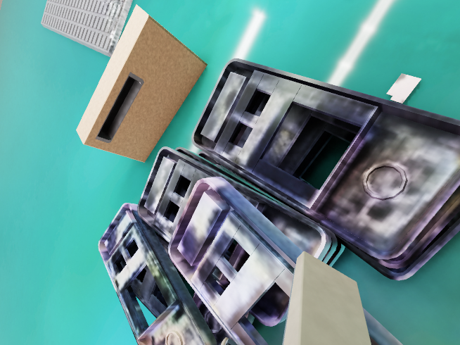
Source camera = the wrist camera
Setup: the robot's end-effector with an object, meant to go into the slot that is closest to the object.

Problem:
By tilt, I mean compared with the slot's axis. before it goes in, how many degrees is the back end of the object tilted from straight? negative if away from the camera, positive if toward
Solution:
-3°
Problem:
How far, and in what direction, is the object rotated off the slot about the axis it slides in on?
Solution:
16 degrees counterclockwise
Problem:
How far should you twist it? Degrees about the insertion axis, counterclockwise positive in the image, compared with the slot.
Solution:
-16
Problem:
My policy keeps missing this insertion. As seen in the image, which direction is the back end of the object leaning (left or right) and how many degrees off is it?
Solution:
Right, 7 degrees
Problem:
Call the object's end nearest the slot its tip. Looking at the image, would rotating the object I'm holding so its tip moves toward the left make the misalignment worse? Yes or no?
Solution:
Yes
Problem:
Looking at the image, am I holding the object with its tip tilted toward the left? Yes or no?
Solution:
Yes
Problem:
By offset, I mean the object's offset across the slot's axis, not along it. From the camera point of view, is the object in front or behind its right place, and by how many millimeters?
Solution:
In front, 21.9 mm
